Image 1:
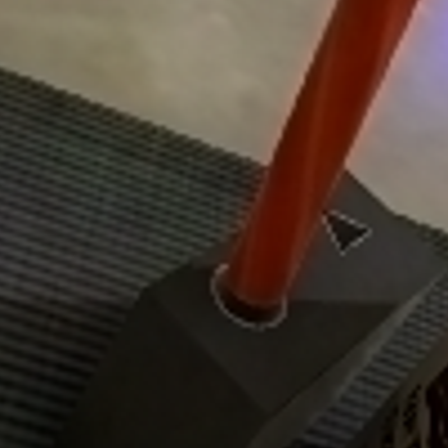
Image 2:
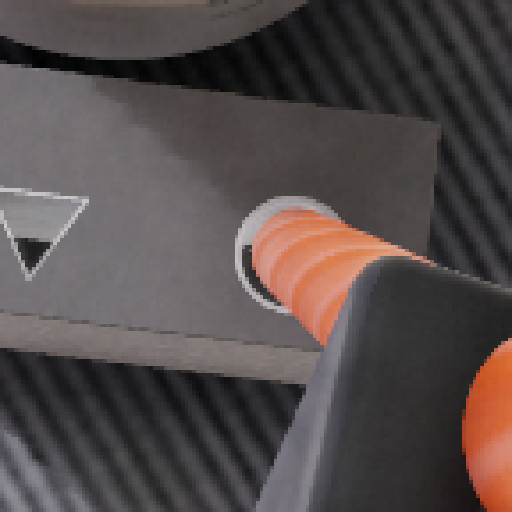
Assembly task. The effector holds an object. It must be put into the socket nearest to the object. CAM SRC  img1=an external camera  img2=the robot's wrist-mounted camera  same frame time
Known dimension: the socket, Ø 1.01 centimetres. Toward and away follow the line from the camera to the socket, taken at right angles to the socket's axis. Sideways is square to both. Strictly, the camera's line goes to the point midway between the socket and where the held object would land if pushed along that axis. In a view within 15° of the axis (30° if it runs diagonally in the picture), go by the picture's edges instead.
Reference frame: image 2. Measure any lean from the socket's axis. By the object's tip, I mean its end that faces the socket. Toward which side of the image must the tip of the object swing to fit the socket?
Left

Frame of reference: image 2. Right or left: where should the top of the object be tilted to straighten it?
right

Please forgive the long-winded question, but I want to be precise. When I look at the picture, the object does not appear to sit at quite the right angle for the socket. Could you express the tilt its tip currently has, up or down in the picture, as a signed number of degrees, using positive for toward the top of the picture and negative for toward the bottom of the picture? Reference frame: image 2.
+9°

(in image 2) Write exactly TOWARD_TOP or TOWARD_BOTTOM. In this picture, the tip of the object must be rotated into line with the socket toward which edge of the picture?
TOWARD_BOTTOM

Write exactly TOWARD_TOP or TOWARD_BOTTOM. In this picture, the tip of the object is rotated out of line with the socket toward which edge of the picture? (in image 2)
TOWARD_TOP
